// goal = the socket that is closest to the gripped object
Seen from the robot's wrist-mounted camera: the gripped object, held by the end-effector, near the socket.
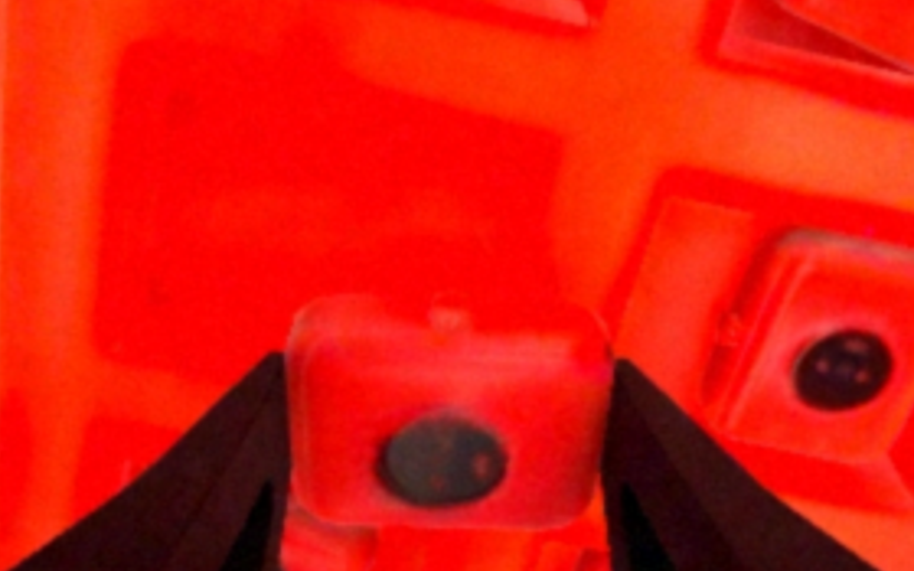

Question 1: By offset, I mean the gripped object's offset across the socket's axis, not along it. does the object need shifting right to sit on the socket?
no
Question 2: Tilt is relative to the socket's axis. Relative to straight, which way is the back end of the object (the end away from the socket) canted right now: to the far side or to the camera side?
Far side
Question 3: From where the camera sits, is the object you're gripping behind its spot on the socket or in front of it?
Behind
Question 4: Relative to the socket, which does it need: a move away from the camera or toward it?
toward
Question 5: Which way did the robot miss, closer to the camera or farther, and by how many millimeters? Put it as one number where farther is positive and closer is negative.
+5 mm
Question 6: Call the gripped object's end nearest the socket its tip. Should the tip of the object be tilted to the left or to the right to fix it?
The tip should be tilted to the right.
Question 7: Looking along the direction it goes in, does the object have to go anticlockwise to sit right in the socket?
No
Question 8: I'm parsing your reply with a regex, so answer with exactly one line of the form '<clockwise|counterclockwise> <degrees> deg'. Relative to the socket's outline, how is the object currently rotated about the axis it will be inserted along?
counterclockwise 10.5 deg
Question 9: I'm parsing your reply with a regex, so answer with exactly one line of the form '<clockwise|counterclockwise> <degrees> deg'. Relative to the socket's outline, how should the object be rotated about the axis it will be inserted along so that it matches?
clockwise 10.5 deg
